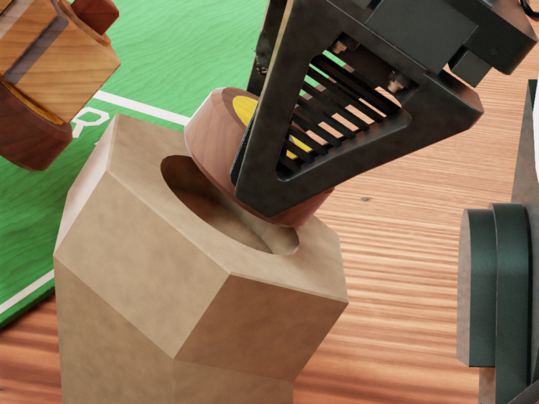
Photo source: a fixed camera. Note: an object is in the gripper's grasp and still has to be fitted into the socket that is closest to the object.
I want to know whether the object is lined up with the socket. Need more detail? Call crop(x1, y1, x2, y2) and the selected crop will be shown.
crop(80, 60, 330, 310)
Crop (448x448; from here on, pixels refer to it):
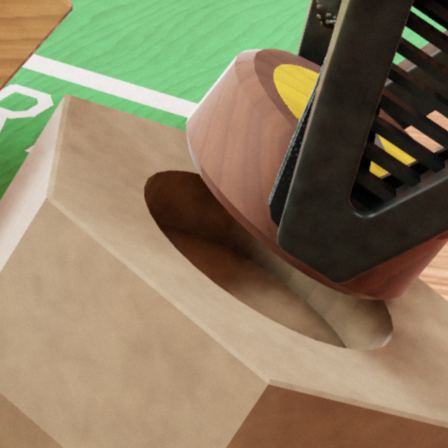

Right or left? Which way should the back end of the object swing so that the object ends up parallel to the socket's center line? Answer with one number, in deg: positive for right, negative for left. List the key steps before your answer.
Leading end at [290, 212]
10 mm back along its center line: [322, 173]
If it were straight, that would be at [317, 170]
The difference has a component of 5.6 px right
At about 5.39 px/mm, that's 5.6 / 5.39 = 1.0 mm
Its back end leans asin(1.0 / 10) = 6° that way, so its leading end points left
=> -6

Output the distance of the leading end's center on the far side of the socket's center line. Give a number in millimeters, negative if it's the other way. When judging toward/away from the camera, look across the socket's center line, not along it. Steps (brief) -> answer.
Leading end at [290, 212], socket at [269, 258]
Gap along the axis ≈ 3.4 mm
Pushed straight in, it lands at [280, 227]
Its miss has a component of 32.1 px away from the camera
Scale that way ≈ 1.83 px/mm
Offset = 32.1 / 1.83 = 17.5 mm
=> 17.5
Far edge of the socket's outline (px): [295, 218]
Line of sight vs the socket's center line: 70 degrees
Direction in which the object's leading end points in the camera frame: [-0.61, 0.73, 0.32]
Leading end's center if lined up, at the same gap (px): [279, 243]
